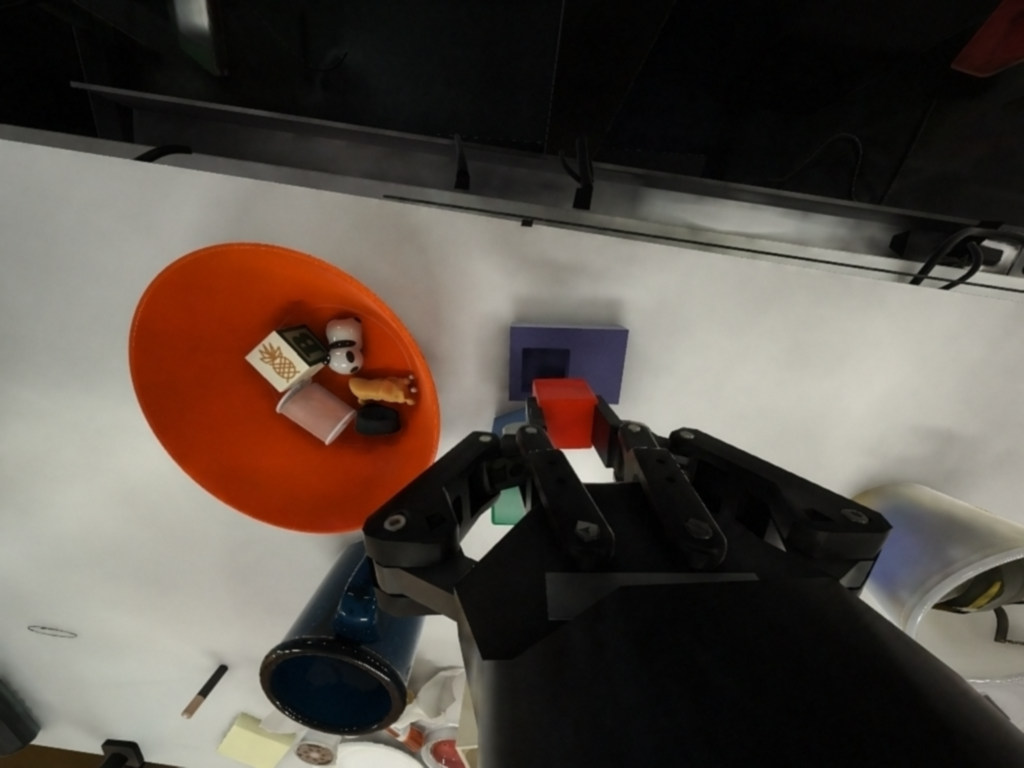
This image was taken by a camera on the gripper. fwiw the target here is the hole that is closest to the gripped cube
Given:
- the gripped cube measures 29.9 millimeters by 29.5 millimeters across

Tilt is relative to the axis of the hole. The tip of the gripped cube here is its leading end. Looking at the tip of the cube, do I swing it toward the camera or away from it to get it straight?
Away
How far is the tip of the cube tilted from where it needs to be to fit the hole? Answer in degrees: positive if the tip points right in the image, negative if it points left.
-3.4°
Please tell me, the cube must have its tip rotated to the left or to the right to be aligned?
To the right.
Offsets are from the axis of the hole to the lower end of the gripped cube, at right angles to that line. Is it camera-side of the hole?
No.
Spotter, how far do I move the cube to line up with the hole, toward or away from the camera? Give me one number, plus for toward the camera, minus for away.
+11.5 mm
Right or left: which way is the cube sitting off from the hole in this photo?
right
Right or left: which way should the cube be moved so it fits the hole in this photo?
left
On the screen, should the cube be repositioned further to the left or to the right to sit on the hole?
It should be repositioned further to the left.
